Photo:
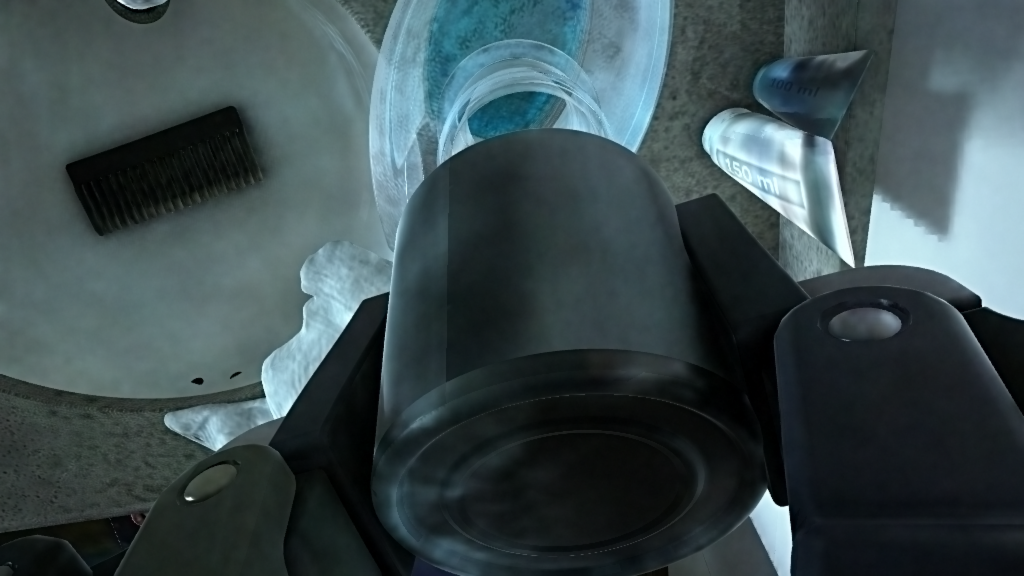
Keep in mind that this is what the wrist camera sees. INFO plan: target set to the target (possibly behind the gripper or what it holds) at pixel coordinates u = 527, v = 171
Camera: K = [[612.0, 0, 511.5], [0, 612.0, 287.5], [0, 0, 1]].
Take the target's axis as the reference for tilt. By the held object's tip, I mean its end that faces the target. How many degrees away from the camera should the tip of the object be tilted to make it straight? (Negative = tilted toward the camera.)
14°
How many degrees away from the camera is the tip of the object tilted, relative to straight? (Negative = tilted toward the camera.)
-14°
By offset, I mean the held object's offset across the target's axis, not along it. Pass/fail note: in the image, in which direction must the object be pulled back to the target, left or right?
Right
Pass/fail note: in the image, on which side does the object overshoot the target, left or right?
Left
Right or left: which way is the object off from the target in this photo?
It's off to the left.
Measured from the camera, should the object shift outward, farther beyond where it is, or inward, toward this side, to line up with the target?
Inward
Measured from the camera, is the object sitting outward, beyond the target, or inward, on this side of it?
Outward
